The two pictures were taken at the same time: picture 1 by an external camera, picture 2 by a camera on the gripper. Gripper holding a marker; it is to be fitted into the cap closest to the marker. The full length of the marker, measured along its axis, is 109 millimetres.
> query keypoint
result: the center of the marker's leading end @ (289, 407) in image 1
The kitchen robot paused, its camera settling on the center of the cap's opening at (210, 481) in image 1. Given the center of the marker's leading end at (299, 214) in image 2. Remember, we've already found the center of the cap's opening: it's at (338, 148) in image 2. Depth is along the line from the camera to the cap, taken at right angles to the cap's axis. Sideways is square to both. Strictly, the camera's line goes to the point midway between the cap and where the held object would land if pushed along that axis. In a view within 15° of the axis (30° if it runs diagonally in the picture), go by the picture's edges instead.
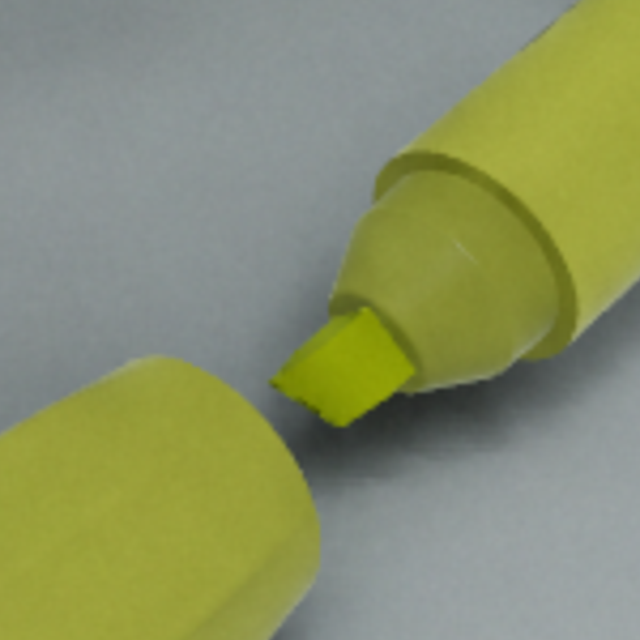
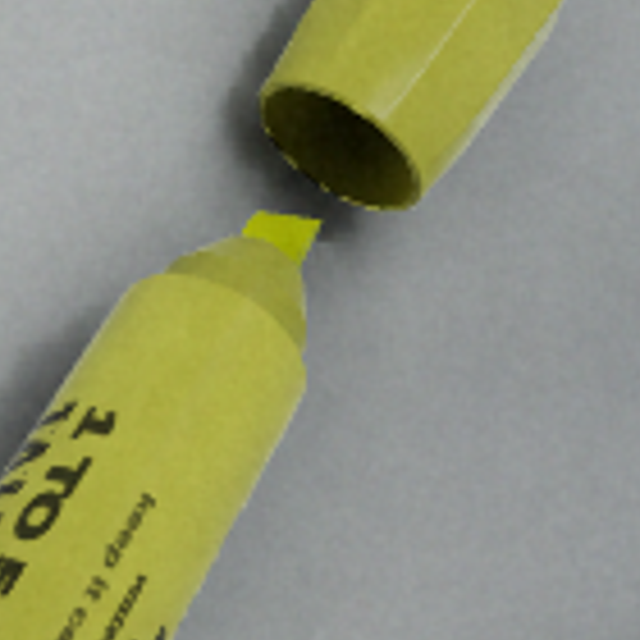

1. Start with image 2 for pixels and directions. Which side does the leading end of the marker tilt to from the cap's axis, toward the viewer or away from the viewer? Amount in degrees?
14° away
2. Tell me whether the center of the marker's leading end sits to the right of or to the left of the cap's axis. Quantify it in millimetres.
1 mm right
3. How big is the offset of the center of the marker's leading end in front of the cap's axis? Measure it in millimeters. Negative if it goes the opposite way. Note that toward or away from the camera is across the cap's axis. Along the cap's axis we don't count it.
0
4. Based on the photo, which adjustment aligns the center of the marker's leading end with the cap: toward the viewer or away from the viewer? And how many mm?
0 mm
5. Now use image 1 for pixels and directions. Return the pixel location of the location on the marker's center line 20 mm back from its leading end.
(506, 215)
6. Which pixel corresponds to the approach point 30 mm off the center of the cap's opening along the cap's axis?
(503, 254)
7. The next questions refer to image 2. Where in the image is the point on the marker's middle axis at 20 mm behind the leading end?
(195, 389)
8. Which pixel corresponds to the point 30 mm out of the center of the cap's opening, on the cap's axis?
(137, 430)
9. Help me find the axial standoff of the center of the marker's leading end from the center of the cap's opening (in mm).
7
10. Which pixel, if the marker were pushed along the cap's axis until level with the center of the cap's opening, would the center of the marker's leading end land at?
(345, 150)
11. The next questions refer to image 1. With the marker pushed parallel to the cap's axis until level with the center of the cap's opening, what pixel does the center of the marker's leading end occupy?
(207, 470)
